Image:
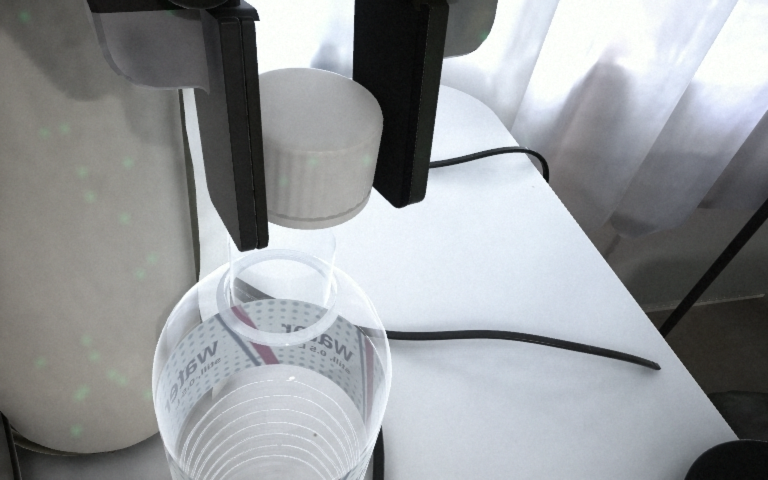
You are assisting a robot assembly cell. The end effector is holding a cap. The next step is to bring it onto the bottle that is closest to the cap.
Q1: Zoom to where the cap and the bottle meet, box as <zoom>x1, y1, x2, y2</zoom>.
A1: <zoom>120, 20, 370, 270</zoom>
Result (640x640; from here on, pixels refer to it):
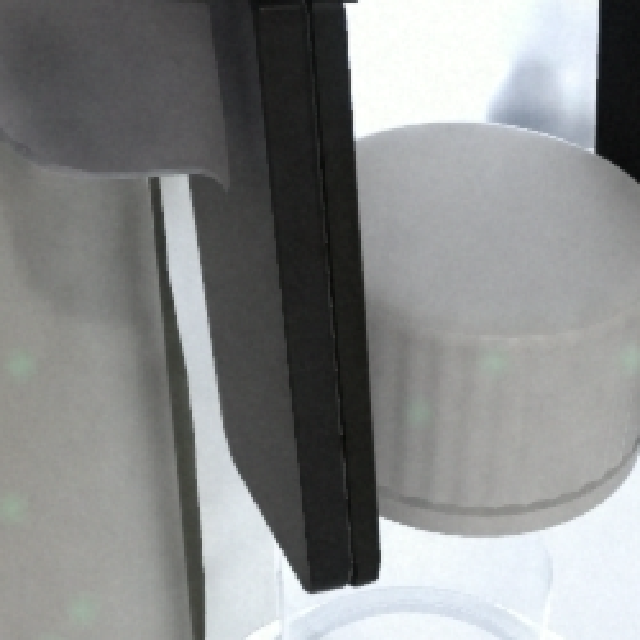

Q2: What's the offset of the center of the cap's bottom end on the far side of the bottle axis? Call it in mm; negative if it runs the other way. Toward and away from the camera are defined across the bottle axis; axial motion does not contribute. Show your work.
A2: Leading end at [472, 411], bottle at [420, 562]
Gap along the axis ≈ 11.9 mm
Pushed straight on, it lands at [463, 522]
Its miss has a component of 42.6 px farther from the camera
Scale that way ≈ 8.07 px/mm
Offset = 42.6 / 8.07 = 5.3 mm
Final answer: 5.3

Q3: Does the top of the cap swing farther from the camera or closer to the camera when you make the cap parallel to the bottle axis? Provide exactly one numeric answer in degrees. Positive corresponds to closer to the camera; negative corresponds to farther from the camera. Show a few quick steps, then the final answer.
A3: If it were straight, the cap would be seen about 53° from end-on
It's seen about 49° from end-on
Its top leans 53 - 49 = 4° closer to the camera, so its leading end points farther from the camera
Final answer: -4
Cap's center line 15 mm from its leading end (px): [483, 252]
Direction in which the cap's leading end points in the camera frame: [-0.17, 0.67, 0.72]
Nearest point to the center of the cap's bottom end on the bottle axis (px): [425, 449]
